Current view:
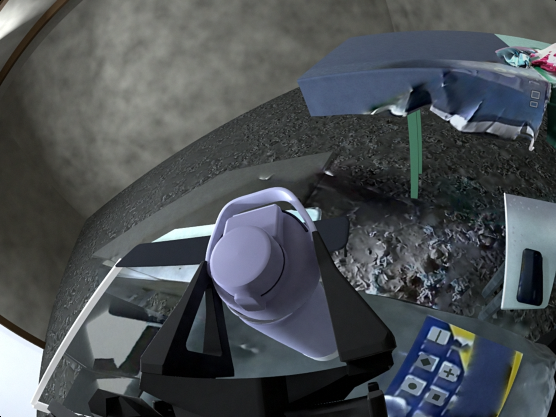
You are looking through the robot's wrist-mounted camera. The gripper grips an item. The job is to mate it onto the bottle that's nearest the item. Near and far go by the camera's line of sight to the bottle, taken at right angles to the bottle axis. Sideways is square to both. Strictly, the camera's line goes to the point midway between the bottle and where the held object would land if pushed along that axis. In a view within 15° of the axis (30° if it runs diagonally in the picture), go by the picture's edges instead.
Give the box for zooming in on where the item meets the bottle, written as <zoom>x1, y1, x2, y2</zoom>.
<zoom>180, 160, 380, 360</zoom>
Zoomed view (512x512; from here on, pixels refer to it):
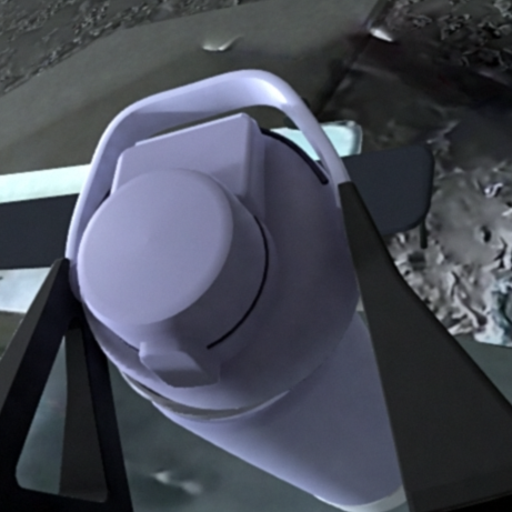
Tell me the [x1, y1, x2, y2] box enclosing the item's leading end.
[117, 168, 363, 409]
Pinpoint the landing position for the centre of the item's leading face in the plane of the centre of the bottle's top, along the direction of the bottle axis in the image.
[240, 290]
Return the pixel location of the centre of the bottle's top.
[205, 298]
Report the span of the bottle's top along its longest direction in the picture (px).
230 px
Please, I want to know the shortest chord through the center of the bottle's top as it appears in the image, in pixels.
184 px
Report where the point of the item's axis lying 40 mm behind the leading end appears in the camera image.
[161, 204]
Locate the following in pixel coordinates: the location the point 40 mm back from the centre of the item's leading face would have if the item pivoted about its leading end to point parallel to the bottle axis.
[157, 191]
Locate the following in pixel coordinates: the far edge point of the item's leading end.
[163, 207]
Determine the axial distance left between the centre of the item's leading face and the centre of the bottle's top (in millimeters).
6.0 mm
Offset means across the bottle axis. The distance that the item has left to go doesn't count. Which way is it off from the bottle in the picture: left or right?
Right
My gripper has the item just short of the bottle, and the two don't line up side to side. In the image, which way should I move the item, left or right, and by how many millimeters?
Left, 8.5 mm
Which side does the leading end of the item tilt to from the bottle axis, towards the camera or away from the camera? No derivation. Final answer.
away
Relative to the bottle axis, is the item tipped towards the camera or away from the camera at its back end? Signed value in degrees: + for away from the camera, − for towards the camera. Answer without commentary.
-5
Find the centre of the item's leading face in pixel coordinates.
[231, 279]
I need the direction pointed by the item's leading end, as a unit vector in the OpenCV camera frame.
[0.35, 0.59, 0.73]
